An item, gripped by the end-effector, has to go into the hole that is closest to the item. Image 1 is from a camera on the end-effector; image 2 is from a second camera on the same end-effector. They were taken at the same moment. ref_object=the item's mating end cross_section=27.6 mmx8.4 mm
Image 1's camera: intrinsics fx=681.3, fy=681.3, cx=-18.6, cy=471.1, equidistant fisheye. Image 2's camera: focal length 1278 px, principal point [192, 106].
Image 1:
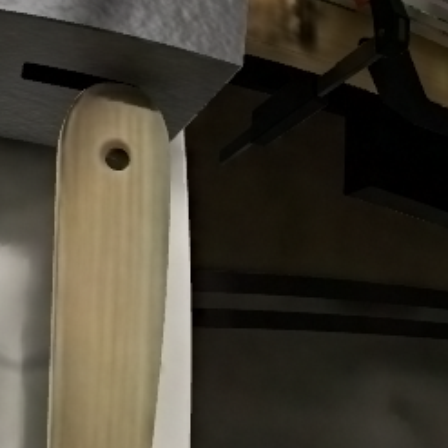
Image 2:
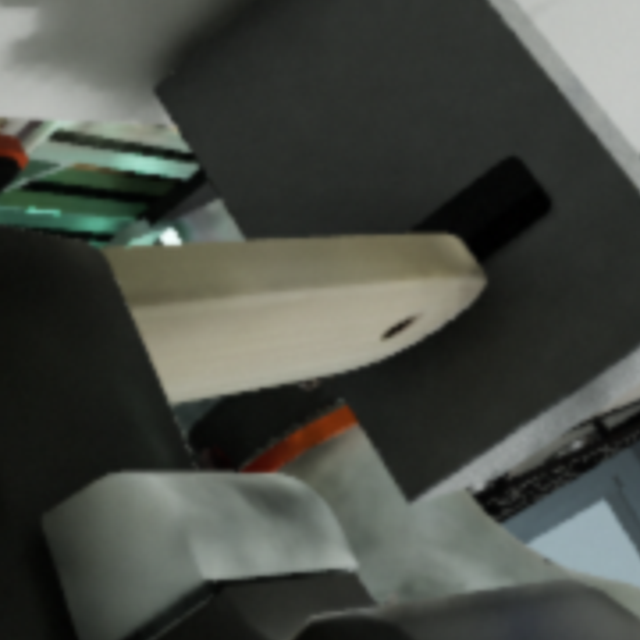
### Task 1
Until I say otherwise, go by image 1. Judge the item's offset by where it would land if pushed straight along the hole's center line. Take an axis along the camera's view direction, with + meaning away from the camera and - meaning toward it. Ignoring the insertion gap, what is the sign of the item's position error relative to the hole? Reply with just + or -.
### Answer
-
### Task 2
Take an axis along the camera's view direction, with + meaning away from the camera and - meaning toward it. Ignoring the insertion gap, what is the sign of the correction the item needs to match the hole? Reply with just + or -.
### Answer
+
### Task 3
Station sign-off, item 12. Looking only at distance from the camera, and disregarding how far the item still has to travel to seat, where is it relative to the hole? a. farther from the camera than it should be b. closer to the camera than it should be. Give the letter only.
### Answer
b
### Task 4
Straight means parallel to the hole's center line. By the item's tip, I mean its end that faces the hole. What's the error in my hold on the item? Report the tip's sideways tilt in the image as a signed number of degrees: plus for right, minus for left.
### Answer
-6°
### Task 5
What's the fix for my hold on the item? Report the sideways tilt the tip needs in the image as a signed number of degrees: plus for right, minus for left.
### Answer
6°
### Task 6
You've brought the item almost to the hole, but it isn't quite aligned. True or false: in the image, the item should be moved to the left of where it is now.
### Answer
True
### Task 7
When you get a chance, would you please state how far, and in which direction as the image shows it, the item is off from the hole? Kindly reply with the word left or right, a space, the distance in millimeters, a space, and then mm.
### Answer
right 9 mm
